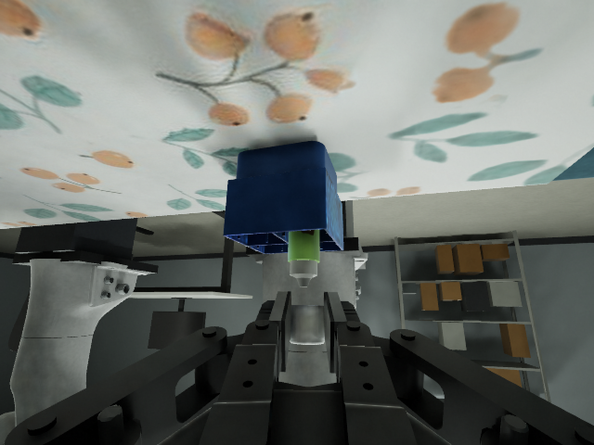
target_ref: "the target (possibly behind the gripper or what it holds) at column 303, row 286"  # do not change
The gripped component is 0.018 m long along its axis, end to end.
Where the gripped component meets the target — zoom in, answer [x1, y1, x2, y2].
[250, 280, 350, 380]
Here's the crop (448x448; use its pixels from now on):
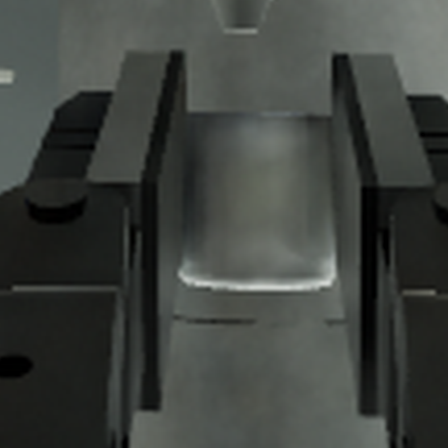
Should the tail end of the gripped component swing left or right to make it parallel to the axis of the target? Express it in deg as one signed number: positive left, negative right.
0
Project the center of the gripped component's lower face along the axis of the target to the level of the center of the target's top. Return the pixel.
[258, 29]
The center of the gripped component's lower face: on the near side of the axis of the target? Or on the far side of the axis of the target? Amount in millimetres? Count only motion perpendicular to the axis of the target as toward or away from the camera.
Can't tell exactly from this view: somewhere between 12.0 mm to the near side and 18.0 mm to the far side. A closer look or another angle would help.
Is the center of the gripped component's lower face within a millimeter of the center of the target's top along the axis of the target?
No
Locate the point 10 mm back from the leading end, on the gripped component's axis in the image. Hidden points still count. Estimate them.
[257, 204]
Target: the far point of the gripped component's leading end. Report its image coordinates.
[257, 117]
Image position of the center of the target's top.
[240, 31]
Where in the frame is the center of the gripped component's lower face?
[257, 115]
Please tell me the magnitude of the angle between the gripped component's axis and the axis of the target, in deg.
1
